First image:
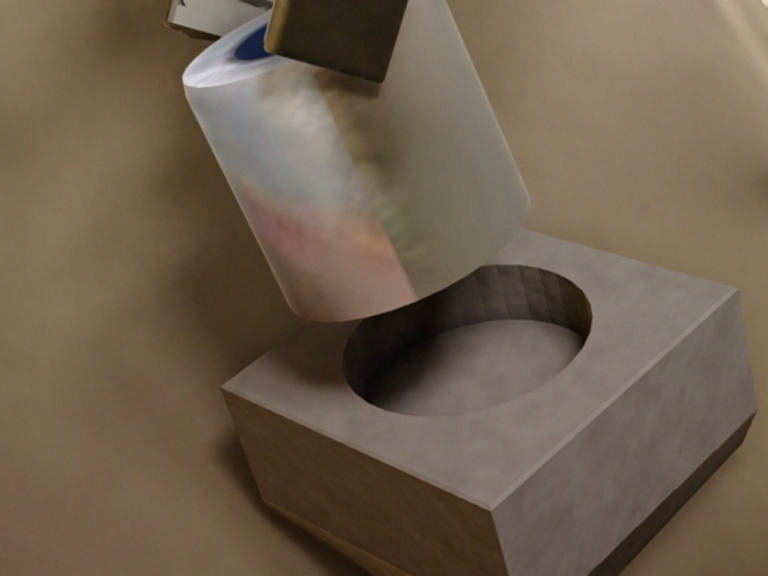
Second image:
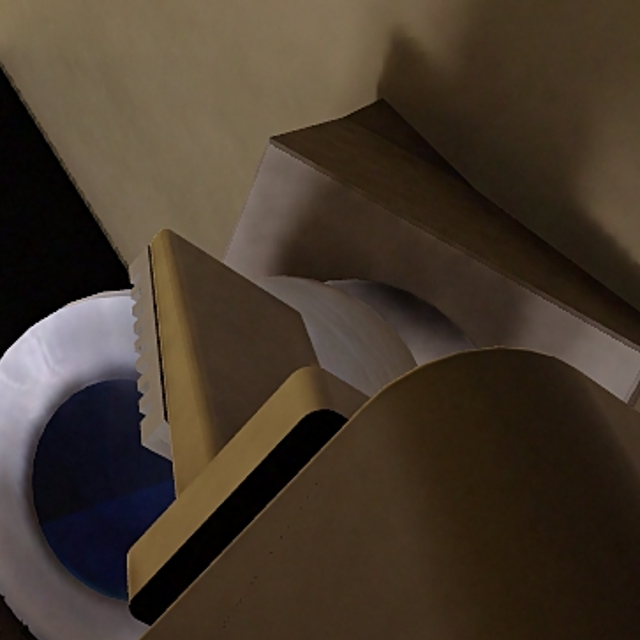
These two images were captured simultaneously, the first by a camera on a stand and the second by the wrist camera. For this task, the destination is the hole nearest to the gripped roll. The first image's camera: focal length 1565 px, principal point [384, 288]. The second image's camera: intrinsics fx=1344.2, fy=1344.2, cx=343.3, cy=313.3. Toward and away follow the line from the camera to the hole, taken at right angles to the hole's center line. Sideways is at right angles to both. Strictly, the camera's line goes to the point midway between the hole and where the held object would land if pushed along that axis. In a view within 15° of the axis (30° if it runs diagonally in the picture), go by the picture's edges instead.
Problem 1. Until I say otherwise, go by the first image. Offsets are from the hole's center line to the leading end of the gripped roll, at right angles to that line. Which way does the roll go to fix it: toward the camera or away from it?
Away from the camera, 0.7 mm.

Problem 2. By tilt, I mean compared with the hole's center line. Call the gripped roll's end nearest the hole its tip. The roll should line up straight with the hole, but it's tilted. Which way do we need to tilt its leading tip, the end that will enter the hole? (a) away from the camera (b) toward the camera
a

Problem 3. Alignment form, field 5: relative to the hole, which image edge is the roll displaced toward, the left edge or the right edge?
Left edge

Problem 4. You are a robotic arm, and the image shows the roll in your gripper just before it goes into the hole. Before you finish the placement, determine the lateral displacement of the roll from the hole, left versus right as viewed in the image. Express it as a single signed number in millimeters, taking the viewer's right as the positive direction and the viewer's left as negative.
-7.0 mm

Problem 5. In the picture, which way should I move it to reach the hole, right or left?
right

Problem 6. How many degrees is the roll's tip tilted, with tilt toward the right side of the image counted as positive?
8°

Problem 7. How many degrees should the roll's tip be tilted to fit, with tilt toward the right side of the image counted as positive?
-8°
